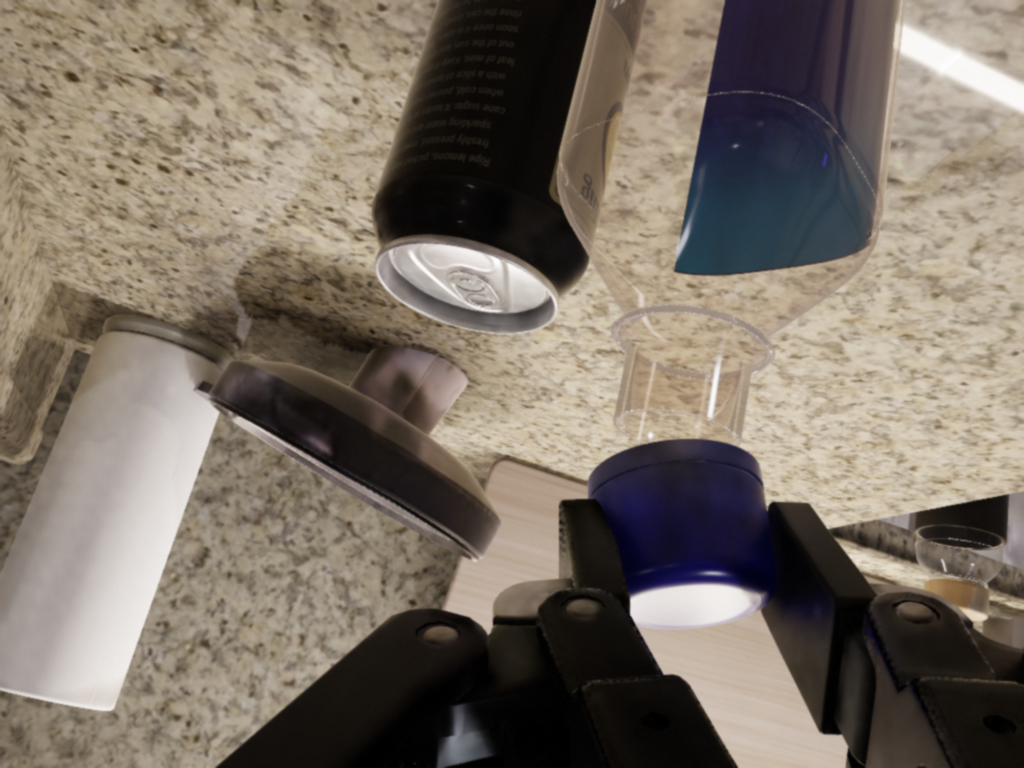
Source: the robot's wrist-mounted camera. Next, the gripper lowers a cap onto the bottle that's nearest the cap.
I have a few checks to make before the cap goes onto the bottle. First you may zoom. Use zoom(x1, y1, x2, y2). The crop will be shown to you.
zoom(460, 240, 920, 700)
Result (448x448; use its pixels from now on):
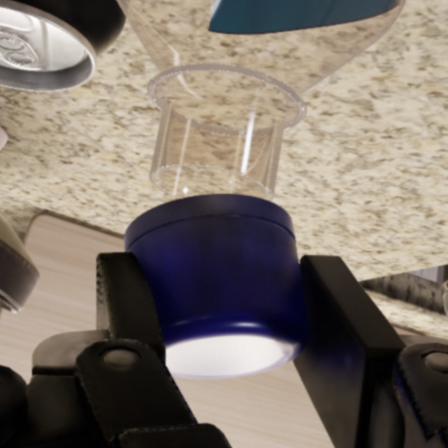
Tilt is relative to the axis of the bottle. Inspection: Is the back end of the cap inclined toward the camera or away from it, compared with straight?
The back end is inclined 10° toward the camera.
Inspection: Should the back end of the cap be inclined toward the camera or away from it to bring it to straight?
The back end should be inclined 10° away from the camera.
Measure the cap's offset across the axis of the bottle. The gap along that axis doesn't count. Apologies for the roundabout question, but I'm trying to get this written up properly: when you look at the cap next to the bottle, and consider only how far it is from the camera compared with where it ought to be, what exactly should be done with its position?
Move it farther from the camera
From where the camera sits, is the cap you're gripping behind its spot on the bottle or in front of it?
In front
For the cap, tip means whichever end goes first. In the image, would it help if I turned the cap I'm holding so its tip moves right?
Yes
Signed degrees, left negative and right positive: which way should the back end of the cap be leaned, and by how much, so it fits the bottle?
-15°
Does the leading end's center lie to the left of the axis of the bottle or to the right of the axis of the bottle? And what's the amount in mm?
right, 0.9 mm
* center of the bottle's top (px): (210, 187)
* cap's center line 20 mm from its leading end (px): (220, 337)
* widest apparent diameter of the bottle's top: 126 px
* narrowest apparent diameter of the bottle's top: 41 px
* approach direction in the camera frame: [0.22, -0.91, 0.34]
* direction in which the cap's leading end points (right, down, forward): [-0.02, -0.85, 0.53]
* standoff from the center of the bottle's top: 13.8 mm
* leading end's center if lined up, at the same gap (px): (199, 252)
